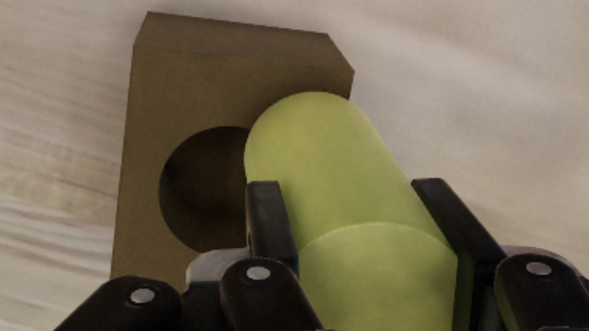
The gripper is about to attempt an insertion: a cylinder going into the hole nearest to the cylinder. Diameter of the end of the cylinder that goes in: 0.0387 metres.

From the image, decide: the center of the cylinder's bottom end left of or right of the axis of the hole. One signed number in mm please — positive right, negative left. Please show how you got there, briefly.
Leading end at (310, 156), hole at (229, 194)
Gap along the axis ≈ 3.3 mm
Pushed straight in, it lands at (309, 152)
Its miss has a component of 86.9 px right
Scale that way ≈ 3.5 px/mm
Offset = 86.9 / 3.5 = 24.8 mm
Answer: 24.8

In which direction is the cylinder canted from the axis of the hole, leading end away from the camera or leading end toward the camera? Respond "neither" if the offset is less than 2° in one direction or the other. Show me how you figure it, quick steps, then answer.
Leading end at (310, 156)
50 mm back along its center line: (343, 245)
If it were straight, that would be at (341, 241)
The difference has a component of 3.6 px away from the camera
At about 4.14 px/mm, that's 3.6 / 4.14 = 0.9 mm
Its tail end leans asin(0.9 / 50) = 1° that way, so its leading end points toward the camera
Answer: neither

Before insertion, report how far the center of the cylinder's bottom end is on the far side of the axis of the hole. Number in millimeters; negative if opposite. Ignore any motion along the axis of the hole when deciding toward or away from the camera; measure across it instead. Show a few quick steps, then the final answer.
Leading end at (310, 156), hole at (229, 194)
Gap along the axis ≈ 3.3 mm
Pushed straight in, it lands at (309, 152)
Its miss has a component of 26.4 px toward the camera
Scale that way ≈ 3.23 px/mm
Offset = 26.4 / 3.23 = 8.2 mm
Answer: -8.2
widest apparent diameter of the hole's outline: 142 px
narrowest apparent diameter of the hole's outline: 132 px
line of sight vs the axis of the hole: 24°
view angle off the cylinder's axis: 24°
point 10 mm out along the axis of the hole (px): (230, 209)
